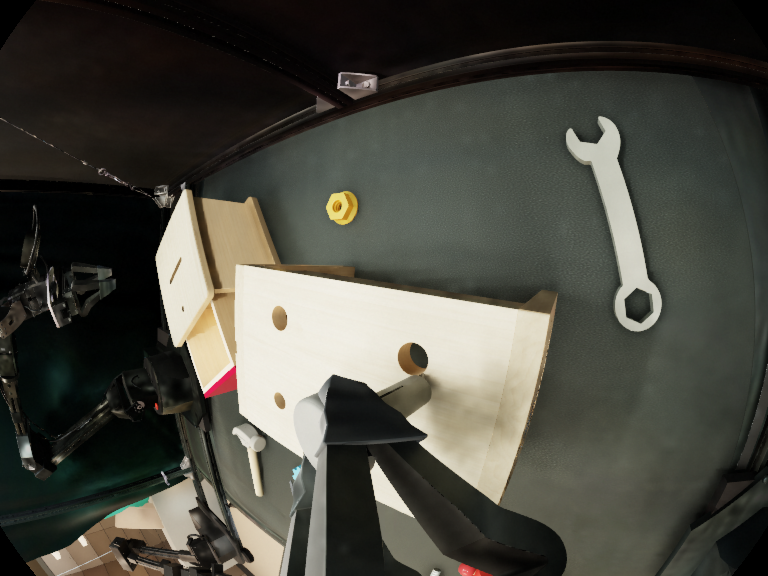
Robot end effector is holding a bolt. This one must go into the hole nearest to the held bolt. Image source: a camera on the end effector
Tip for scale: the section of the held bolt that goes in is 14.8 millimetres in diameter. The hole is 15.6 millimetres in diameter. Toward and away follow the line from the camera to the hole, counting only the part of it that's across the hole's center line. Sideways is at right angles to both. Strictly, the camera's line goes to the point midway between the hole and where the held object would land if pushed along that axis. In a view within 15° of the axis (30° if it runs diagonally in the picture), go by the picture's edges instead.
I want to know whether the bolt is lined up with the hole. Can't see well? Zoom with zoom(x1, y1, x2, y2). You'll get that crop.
zoom(350, 310, 500, 460)
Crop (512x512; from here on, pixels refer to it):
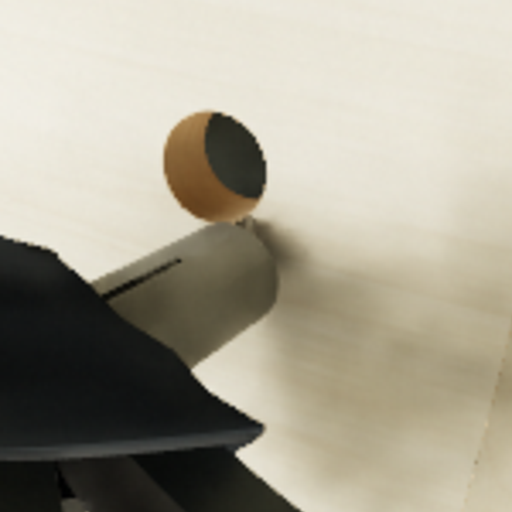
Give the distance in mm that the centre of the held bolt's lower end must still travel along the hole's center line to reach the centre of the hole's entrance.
3.1 mm
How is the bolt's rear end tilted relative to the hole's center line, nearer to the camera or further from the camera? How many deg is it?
11° further
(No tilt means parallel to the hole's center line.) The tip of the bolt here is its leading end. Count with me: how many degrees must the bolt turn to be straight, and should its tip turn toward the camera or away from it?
11 degrees, away from the camera.
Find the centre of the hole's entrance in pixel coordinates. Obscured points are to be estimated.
(213, 168)
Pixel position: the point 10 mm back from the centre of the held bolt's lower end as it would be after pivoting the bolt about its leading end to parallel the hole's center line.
(198, 297)
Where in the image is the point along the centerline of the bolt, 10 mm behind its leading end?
(186, 300)
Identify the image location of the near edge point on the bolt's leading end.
(270, 251)
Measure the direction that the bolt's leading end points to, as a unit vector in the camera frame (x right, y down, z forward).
[0.68, -0.13, 0.72]
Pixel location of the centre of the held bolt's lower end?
(234, 271)
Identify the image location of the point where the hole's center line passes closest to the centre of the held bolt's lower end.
(202, 173)
